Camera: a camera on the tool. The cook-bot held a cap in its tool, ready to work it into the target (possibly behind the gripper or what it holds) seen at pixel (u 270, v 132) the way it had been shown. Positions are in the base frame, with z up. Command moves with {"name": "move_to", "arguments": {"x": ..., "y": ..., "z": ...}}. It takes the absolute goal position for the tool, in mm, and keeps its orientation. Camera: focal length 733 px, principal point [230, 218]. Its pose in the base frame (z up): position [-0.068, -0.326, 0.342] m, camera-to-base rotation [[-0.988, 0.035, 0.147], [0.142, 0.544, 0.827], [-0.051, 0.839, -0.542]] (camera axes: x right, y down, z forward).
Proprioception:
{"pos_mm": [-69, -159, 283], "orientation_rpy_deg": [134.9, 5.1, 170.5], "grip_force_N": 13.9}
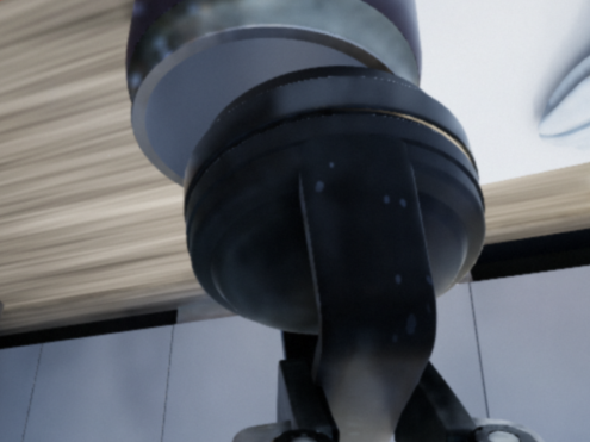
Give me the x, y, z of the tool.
[-69, -159, 283]
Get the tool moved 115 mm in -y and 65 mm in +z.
{"name": "move_to", "arguments": {"x": -69, "y": -274, "z": 348}}
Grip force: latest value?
13.9 N
